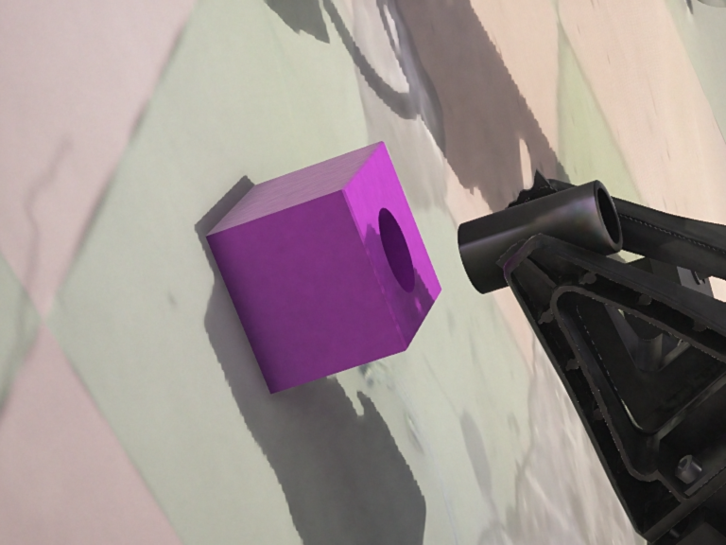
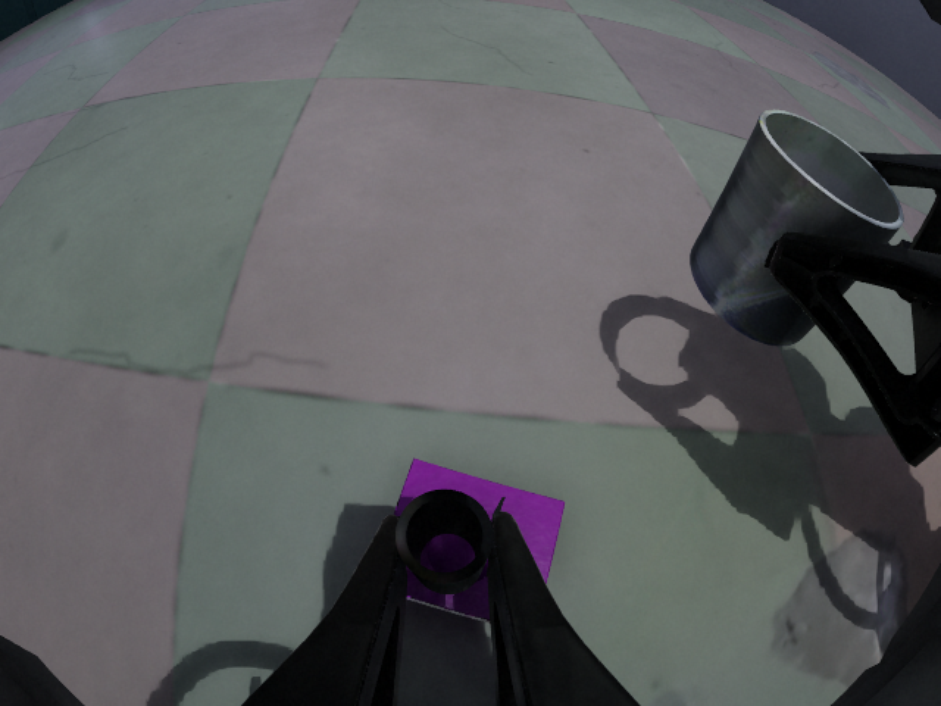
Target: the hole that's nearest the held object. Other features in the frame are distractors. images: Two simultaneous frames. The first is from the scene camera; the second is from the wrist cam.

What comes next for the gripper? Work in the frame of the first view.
Swing the held object's tail end 3 deg further from the camera, pivoting on its leading end. Move the held object 7.8 mm toward the top of the picture and 1.7 mm further from the camera. Then push it straight in.
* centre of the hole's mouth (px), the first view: [396, 250]
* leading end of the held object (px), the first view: [471, 258]
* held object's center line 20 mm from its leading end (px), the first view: [548, 234]
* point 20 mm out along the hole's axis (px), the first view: [472, 225]
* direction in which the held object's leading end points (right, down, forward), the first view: [-0.90, 0.29, 0.33]
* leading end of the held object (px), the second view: [448, 560]
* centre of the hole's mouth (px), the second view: [463, 547]
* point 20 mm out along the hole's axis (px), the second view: [468, 536]
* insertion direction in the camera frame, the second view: [-0.08, 0.53, 0.84]
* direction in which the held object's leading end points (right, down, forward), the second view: [-0.03, 0.54, 0.84]
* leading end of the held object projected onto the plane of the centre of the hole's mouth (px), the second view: [446, 567]
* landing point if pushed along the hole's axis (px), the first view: [405, 281]
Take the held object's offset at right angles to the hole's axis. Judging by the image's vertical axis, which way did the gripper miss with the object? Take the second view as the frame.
Down
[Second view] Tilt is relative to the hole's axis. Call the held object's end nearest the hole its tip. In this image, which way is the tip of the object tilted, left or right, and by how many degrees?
Right, 3 degrees
